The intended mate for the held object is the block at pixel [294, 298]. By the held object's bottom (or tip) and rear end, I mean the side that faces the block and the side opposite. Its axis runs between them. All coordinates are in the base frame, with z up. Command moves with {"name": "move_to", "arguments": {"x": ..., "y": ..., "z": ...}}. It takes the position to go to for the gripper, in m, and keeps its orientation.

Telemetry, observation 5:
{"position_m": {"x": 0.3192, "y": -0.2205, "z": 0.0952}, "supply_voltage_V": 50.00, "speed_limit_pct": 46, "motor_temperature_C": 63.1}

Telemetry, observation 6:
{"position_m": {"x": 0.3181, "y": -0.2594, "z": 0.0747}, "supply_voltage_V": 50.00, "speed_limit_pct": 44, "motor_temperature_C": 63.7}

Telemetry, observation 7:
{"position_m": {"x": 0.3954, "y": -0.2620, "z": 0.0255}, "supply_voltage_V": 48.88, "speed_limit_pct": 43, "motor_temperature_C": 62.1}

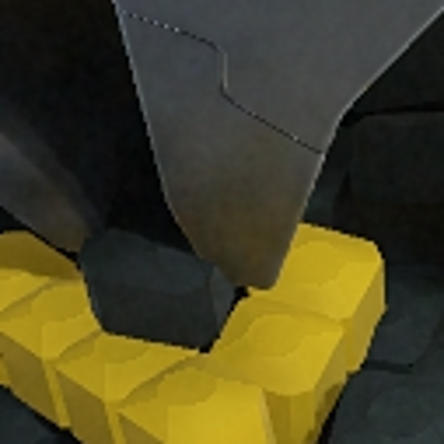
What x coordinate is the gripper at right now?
0.3954
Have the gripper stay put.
{"name": "move_to", "arguments": {"x": 0.3954, "y": -0.2620, "z": 0.0255}}
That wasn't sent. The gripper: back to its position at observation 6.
{"name": "move_to", "arguments": {"x": 0.3181, "y": -0.2594, "z": 0.0747}}
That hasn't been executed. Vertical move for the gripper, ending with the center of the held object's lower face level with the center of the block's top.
{"name": "move_to", "arguments": {"x": 0.3954, "y": -0.2620, "z": 0.0176}}
